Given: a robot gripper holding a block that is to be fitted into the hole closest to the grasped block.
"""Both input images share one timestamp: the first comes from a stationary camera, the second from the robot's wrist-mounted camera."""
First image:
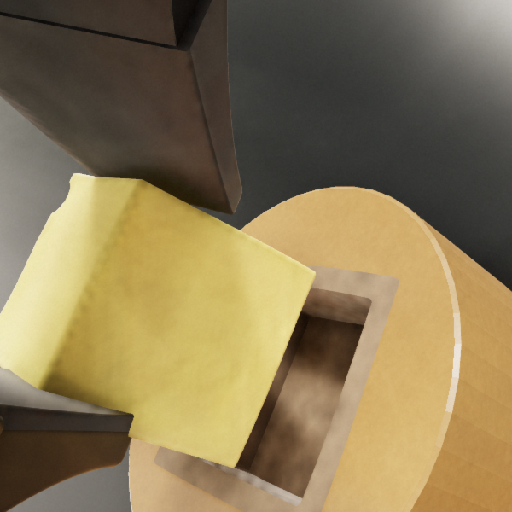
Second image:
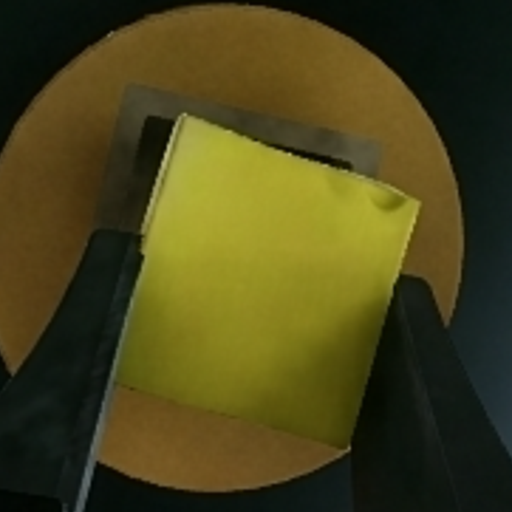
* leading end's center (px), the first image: (228,346)
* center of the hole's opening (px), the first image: (269,376)
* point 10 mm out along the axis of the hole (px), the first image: (230,358)
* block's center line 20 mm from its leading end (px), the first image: (133,305)
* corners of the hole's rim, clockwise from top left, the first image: (244,277), (375,297), (300,508), (174,448)
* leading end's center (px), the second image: (245,257)
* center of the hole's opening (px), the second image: (227,246)
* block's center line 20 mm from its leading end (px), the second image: (255,272)
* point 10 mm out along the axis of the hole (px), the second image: (231,260)
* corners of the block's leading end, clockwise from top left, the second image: (175,120), (376,181), (316,396), (107,336)
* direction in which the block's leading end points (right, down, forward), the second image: [-0.12, 0.14, 0.98]
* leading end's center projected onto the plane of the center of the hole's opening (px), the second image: (240,243)
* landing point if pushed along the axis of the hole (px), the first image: (269,365)
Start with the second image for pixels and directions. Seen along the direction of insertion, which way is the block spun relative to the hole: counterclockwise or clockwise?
It's spun clockwise.
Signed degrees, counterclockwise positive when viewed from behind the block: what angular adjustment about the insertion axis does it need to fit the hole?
+5
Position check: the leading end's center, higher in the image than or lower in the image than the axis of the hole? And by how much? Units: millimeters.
0.6 mm higher
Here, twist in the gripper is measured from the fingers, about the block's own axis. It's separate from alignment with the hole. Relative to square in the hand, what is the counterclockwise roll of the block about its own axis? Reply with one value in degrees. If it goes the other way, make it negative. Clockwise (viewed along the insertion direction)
-6
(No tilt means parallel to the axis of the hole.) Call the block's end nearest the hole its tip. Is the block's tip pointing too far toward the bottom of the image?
Yes
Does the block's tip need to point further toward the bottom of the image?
No
